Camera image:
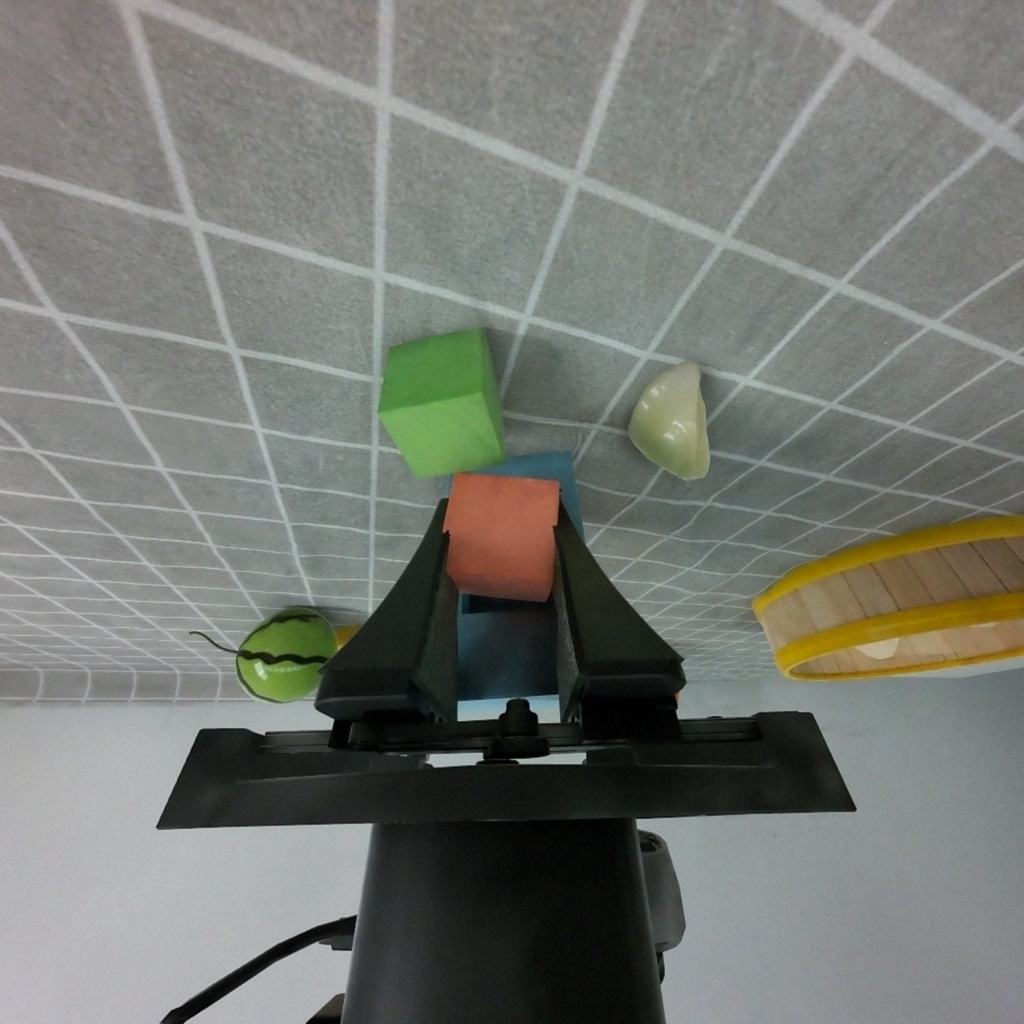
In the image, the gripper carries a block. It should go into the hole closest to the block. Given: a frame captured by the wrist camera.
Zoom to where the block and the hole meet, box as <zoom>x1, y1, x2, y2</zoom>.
<zoom>400, 420, 600, 620</zoom>
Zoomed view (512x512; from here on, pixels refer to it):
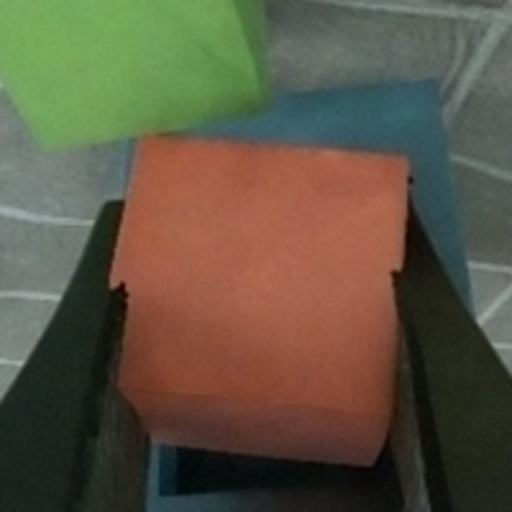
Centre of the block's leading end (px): [268, 345]
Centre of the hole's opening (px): [276, 377]
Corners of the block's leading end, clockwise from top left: [172, 235], [390, 255], [374, 468], [137, 443]
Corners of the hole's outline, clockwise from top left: [164, 292], [383, 266], [406, 476], [157, 500]
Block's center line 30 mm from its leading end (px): [258, 277]
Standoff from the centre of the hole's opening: 0.0060 m

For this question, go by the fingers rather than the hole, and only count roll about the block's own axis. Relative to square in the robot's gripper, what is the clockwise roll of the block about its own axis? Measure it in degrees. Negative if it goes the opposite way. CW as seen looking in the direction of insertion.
8

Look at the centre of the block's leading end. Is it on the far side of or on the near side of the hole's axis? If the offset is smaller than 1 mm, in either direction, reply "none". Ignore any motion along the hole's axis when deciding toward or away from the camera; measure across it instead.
Far side

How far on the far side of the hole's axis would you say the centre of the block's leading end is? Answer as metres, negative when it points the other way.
0.0025

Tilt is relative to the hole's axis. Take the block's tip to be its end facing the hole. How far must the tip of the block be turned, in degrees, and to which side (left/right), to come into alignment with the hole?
4 degrees, right

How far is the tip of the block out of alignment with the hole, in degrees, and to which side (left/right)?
4 degrees, left

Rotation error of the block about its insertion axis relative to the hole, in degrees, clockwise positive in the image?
+9

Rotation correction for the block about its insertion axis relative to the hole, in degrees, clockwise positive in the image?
-9

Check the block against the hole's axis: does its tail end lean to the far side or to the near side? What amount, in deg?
Near side, 12°

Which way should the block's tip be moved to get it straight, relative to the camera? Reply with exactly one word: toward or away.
toward
